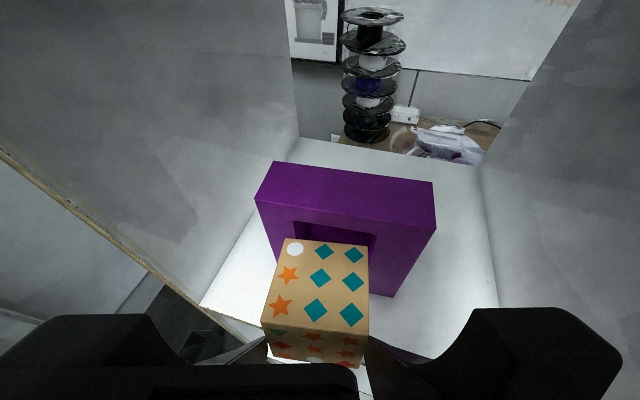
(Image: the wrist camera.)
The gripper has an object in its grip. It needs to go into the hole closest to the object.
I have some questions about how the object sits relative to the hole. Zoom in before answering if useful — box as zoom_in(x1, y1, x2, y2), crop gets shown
zoom_in(230, 150, 460, 380)
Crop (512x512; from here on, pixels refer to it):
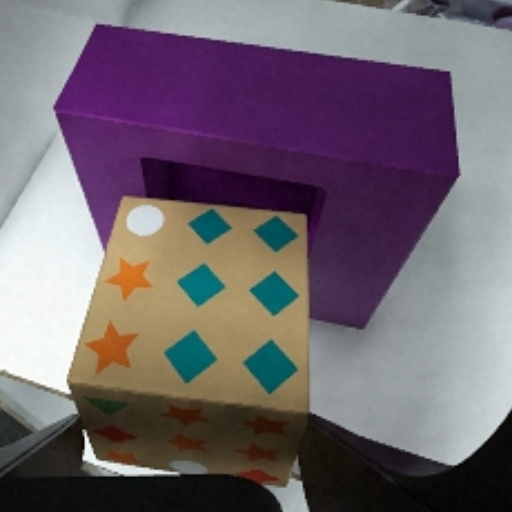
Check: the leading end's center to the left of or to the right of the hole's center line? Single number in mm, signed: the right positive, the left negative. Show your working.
Leading end at (212, 255), hole at (229, 218)
Gap along the axis ≈ 15.3 mm
Pushed straight in, it lands at (221, 216)
Its miss has a component of 8.9 px to the left
Scale that way ≈ 2.8 px/mm
Offset = 8.9 / 2.8 = 3.2 mm
So: -3.2
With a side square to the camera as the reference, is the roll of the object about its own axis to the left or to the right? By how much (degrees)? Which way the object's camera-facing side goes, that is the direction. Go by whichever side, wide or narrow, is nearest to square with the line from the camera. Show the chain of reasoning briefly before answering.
Across its leading end, its midline runs from (130, 246) to (296, 264)
Square to the camera, that would run from (130, 243) to (295, 267)
So it's rolled about 4° to the left
So: left, 4 deg
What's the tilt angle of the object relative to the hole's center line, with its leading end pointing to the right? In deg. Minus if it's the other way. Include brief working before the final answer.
Leading end at (212, 255)
50 mm back along its center line: (192, 410)
If it were straight, that would be at (176, 415)
The difference has a component of 13.9 px to the right
At about 3.6 px/mm, that's 13.9 / 3.6 = 3.9 mm
Its rear end leans asin(3.9 / 50) = 4° that way, so its leading end points to the left
So: -4
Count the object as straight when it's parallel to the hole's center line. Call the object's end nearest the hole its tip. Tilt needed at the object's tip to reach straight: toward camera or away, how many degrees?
Toward, 10°
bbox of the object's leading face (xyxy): [122, 192, 307, 307]
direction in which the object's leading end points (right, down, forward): [0.13, -0.65, 0.75]
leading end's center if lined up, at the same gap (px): (221, 257)
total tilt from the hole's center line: 11 deg
